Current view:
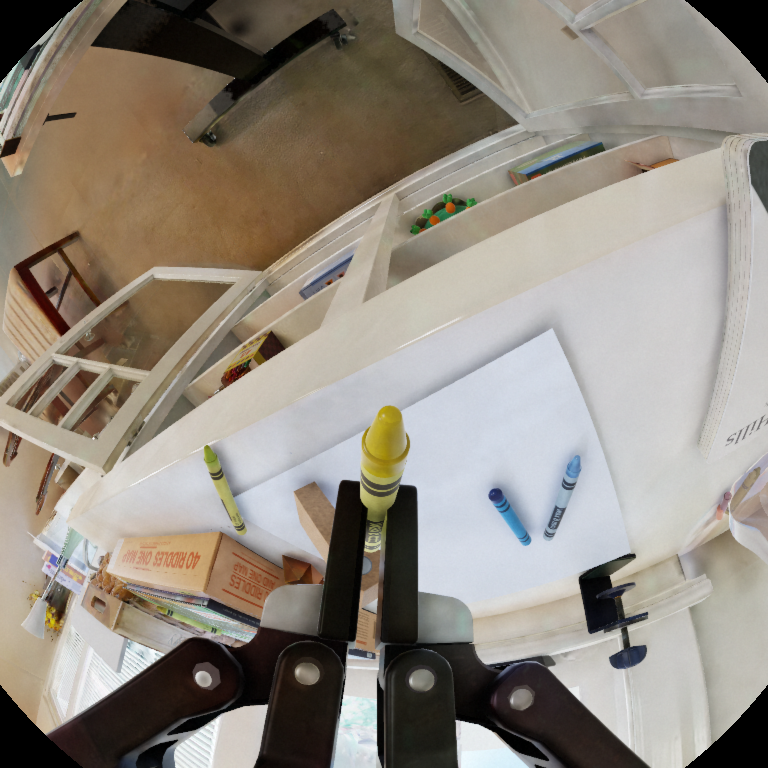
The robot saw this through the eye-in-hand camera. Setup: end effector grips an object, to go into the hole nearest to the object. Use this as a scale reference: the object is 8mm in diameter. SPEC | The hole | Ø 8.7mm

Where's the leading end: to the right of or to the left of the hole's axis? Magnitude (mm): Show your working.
Leading end at (370, 542), hole at (361, 565)
Gap along the axis ≈ 27.7 mm
Pushed straight in, it lands at (366, 566)
Its miss has a component of 5.4 px to the right
Scale that way ≈ 2.24 px/mm
Offset = 5.4 / 2.24 = 2.4 mm
Final answer: Right, 2.4 mm
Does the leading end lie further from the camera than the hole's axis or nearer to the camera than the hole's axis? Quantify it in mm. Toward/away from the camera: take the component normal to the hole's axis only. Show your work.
Leading end at (370, 542), hole at (361, 565)
Gap along the axis ≈ 27.7 mm
Pushed straight in, it lands at (366, 566)
Its miss has a component of 0.4 px nearer to the camera
Scale that way ≈ 2.0 px/mm
Offset = 0.4 / 2.0 = 0.2 mm
Final answer: Nearer, 0.2 mm
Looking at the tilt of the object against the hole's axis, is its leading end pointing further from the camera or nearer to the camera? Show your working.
If it were straight, the object would be seen about 24° from end-on
It's seen about 11° from end-on
Its rear end leans 24 - 11 = 13° nearer to the camera, so its leading end points further from the camera
Final answer: Further
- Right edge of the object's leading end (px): (381, 544)
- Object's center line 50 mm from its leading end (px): (376, 504)
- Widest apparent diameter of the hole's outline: 19 px
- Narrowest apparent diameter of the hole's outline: 17 px
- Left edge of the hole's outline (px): (351, 563)
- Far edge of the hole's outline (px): (362, 556)
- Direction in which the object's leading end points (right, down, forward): [-0.07, 0.62, 0.78]
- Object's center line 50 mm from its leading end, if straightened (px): (383, 466)
